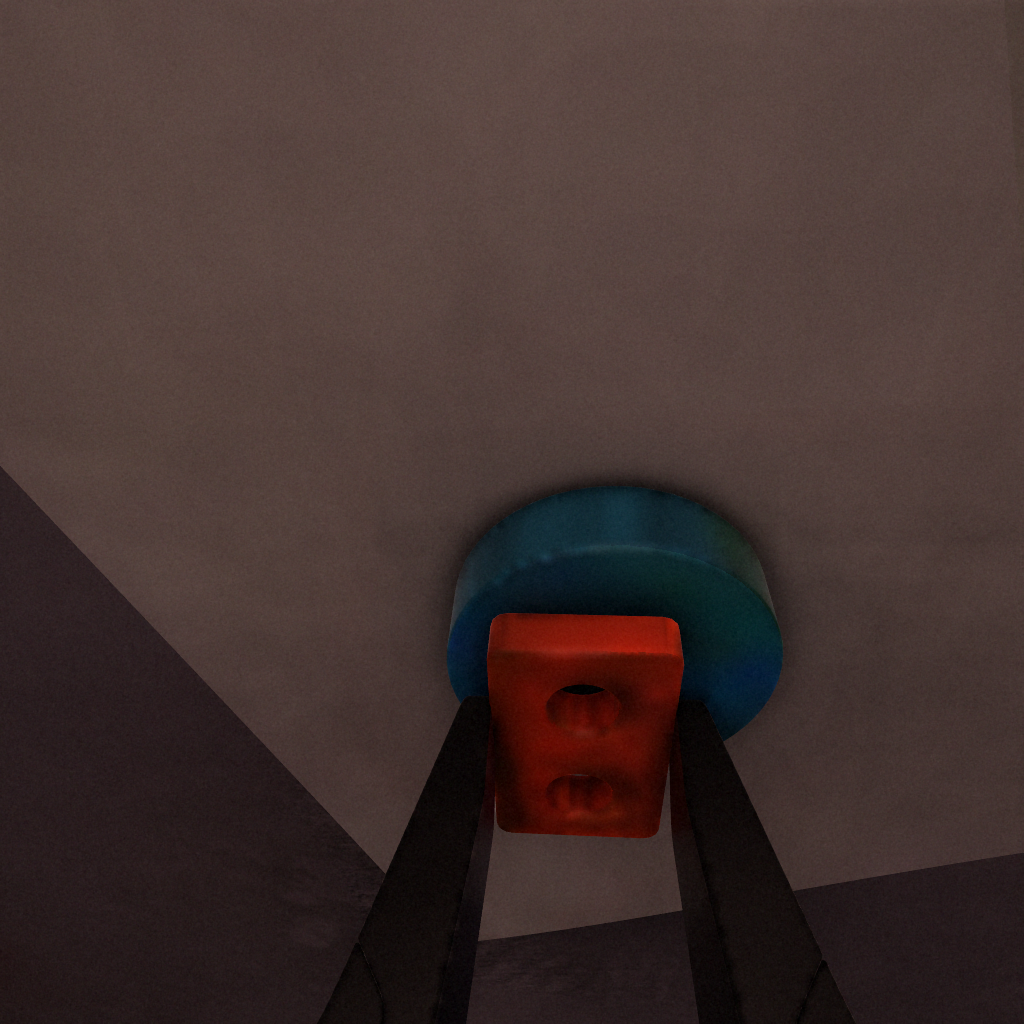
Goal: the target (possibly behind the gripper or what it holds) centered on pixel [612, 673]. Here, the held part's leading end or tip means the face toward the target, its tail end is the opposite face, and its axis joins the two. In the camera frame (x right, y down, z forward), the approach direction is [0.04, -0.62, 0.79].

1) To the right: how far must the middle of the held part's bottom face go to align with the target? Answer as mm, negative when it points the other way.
5

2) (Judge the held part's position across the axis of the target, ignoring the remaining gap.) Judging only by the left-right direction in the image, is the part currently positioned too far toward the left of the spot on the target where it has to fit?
Yes

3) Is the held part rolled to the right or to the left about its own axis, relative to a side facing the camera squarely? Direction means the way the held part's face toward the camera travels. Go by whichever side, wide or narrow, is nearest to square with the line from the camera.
right

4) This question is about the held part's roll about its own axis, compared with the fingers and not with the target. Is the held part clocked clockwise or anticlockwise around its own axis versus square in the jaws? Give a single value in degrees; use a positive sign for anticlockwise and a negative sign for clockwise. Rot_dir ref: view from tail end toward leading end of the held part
-1

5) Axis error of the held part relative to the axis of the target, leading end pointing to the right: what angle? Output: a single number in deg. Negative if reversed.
1

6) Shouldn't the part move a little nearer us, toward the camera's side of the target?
Yes

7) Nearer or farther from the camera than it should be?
farther
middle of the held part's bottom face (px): (580, 715)
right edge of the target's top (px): (785, 668)
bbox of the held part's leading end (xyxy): [489, 610, 681, 801]
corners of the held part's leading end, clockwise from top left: (489, 610), (681, 615), (654, 801), (500, 794)
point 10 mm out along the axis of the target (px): (616, 725)
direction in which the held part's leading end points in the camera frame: [0.06, -0.62, 0.79]
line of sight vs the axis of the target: 49°
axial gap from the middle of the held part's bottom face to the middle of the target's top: 6 mm
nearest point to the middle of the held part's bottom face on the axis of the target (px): (614, 703)
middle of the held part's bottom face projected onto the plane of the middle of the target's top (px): (579, 685)
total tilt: 1°
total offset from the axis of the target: 6 mm
